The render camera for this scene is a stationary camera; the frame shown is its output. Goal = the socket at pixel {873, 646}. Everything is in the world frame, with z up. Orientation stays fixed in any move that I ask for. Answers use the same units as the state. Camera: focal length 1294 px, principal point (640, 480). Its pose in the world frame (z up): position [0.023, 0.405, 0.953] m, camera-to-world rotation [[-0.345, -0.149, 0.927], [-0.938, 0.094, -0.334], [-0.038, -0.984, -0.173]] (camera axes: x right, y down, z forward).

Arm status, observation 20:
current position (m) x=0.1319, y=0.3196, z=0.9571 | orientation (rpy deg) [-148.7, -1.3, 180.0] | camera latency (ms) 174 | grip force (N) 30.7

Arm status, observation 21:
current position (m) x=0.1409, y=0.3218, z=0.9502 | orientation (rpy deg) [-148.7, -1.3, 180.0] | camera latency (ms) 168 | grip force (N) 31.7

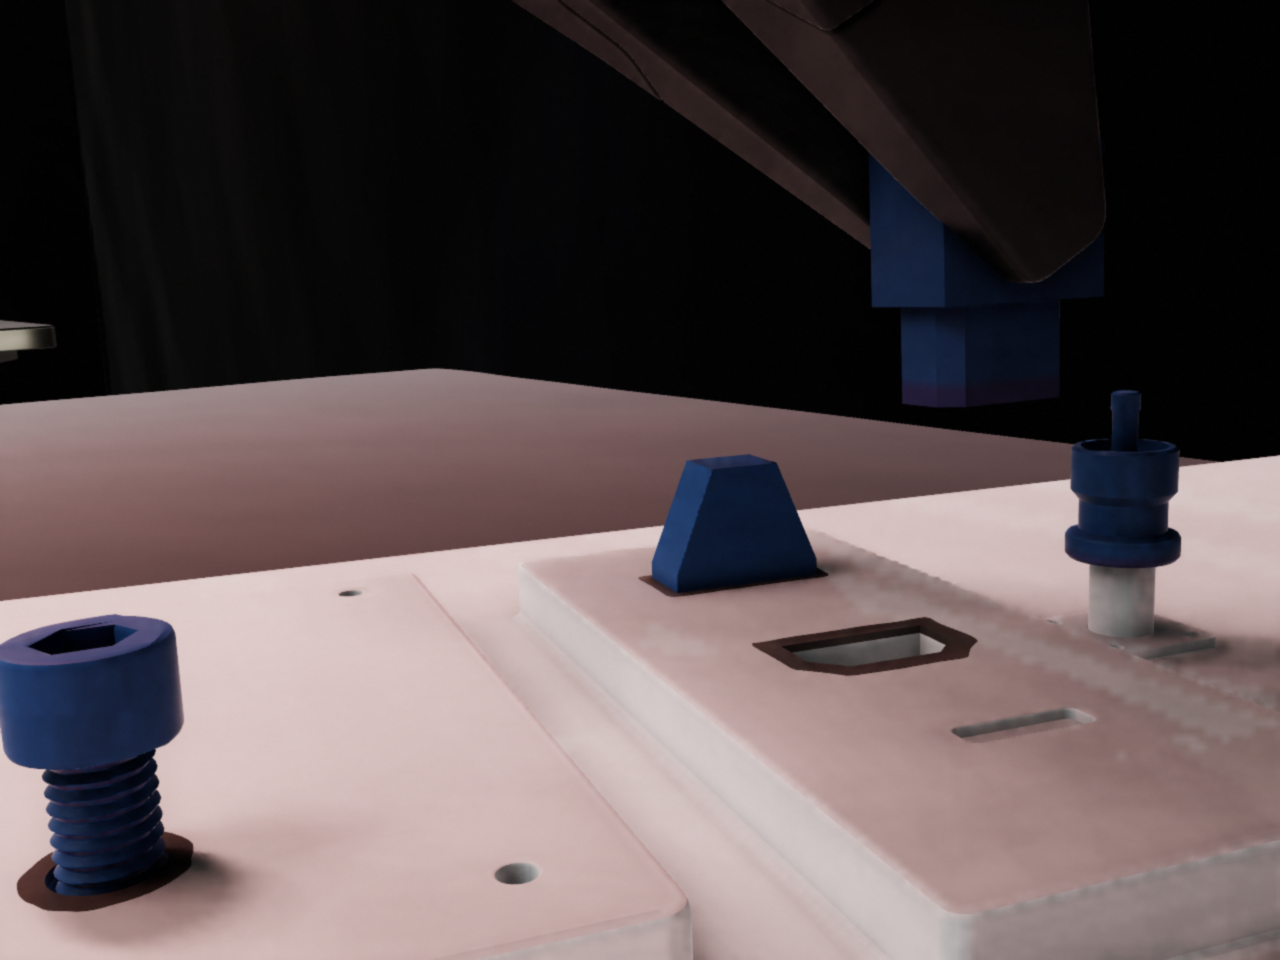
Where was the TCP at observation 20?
x=0.1319, y=0.3196, z=0.9571

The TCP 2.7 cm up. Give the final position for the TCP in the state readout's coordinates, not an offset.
x=0.1409, y=0.3218, z=0.9772

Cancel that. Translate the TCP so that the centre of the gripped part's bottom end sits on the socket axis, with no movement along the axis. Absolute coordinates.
x=0.1493, y=0.3309, z=0.9502
